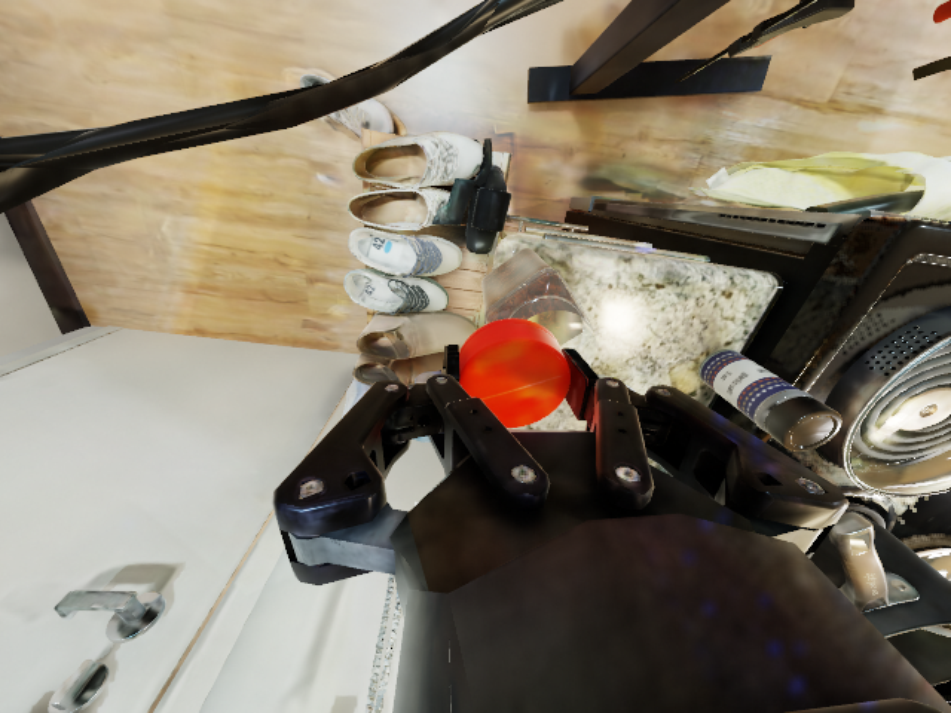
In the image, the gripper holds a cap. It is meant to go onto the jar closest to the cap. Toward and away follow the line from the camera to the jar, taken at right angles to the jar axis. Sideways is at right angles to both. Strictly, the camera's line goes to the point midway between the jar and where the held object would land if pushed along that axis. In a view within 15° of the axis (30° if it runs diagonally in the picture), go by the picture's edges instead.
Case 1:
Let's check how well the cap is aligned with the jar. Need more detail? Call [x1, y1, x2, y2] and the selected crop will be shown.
[300, 200, 630, 530]
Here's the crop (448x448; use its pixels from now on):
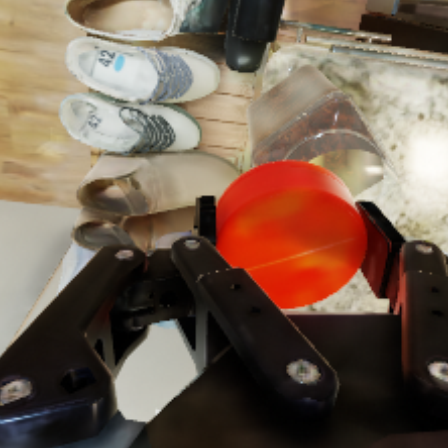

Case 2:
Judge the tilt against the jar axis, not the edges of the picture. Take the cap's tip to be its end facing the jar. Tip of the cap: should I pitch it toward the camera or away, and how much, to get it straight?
Away, 5.4°

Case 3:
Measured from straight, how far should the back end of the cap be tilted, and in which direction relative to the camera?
5.4°, toward the camera

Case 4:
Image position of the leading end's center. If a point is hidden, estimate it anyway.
(283, 221)

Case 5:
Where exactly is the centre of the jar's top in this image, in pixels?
(341, 205)

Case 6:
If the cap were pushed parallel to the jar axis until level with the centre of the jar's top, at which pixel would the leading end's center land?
(280, 211)

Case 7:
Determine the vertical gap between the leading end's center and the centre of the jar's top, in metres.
0.0088
